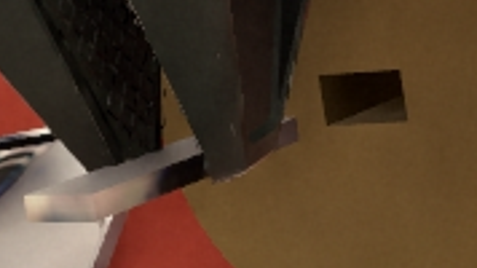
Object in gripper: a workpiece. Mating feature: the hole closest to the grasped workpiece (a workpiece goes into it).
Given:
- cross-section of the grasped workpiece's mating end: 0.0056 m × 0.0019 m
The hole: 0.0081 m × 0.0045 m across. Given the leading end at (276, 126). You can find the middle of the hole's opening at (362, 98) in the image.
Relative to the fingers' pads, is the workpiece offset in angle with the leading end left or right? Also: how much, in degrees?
Right, 1°
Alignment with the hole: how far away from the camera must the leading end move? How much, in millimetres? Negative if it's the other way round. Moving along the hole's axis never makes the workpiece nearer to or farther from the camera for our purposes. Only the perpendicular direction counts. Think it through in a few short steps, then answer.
Leading end at (276, 126), hole at (362, 98)
Gap along the axis ≈ 13.7 mm
Pushed straight in, it lands at (364, 92)
Its miss has a component of 3.8 px closer to the camera
Scale that way ≈ 9.91 px/mm
Offset = 3.8 / 9.91 = 0.4 mm
Final answer: 0.4
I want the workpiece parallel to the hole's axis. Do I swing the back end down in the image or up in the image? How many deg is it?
Down, 1°
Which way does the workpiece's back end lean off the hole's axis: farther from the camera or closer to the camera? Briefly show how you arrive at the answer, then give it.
Leading end at (276, 126)
30 mm back along its center line: (62, 205)
If it were straight, that would be at (39, 219)
The difference has a component of 25.8 px closer to the camera
At about 11.0 px/mm, that's 25.8 / 11.0 = 2.3 mm
Its back end leans asin(2.3 / 30) = 4° that way, so its leading end points farther from the camera
Final answer: Closer
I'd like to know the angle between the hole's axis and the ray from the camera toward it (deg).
33°
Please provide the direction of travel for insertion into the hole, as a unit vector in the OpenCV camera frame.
[0.54, -0.18, 0.82]
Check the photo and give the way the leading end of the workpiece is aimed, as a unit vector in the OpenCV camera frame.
[0.49, -0.14, 0.86]
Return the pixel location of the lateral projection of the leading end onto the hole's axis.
(274, 133)
